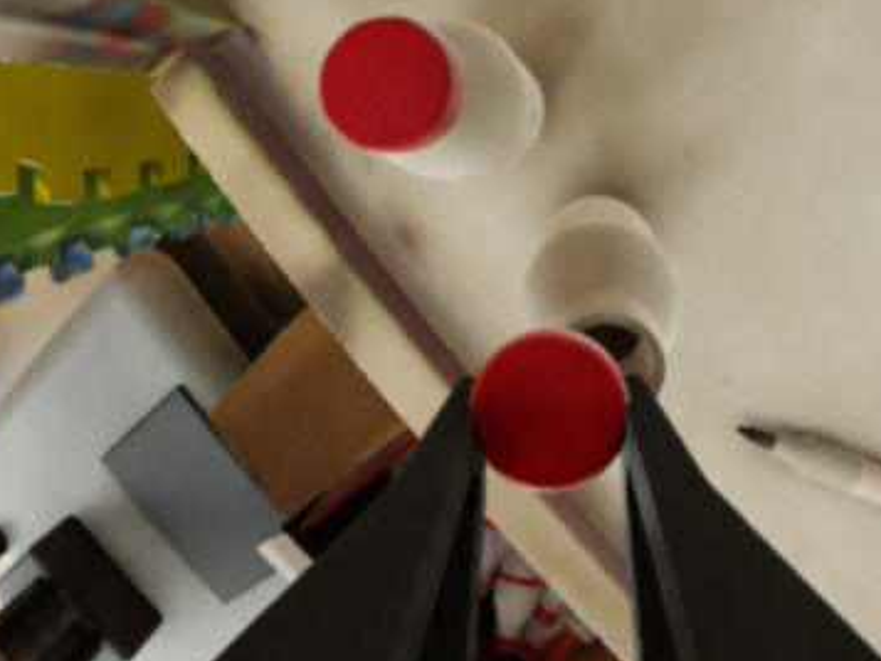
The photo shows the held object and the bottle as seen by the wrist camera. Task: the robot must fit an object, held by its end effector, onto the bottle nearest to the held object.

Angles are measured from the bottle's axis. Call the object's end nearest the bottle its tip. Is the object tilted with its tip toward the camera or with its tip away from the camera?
It's tilted 13° with its tip away from the camera.
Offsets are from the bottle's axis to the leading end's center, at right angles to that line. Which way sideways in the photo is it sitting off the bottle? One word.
left
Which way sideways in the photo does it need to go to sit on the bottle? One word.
right
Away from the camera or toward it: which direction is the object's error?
Away from the camera.
